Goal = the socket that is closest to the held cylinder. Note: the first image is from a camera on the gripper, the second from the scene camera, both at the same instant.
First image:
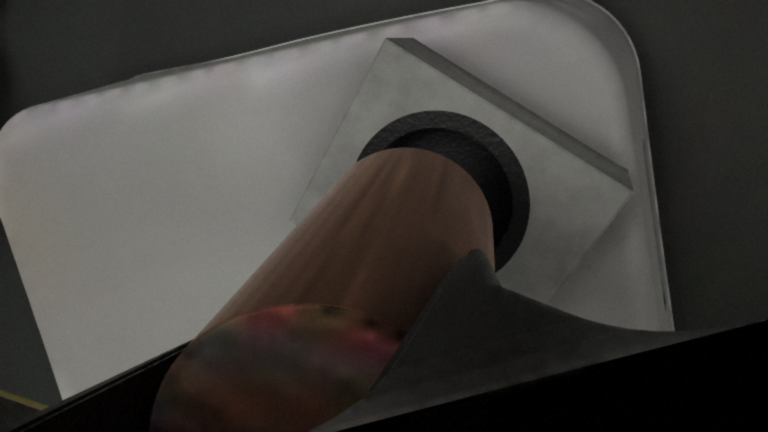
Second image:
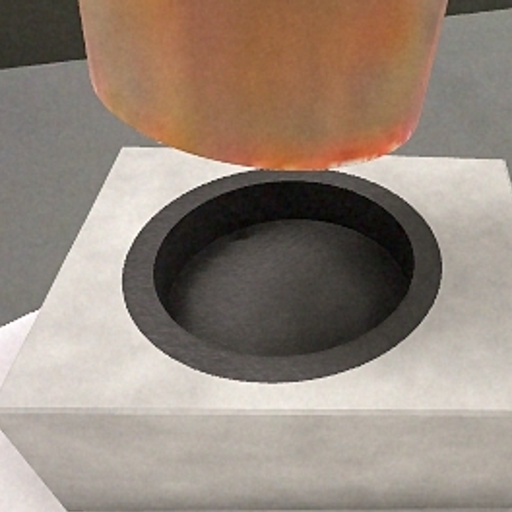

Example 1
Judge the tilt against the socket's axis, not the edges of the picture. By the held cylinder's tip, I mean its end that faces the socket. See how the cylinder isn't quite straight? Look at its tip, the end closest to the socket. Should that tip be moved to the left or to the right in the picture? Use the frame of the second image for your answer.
Right
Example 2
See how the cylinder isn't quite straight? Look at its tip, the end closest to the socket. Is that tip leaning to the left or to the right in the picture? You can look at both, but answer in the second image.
Left
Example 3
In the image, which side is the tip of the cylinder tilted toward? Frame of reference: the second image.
Left
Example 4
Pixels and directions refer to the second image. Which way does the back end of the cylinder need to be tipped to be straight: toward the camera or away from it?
The back end needs to be tipped toward the camera.
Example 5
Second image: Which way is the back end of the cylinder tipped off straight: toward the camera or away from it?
The back end is tipped away from the camera.
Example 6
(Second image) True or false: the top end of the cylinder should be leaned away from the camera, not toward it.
False
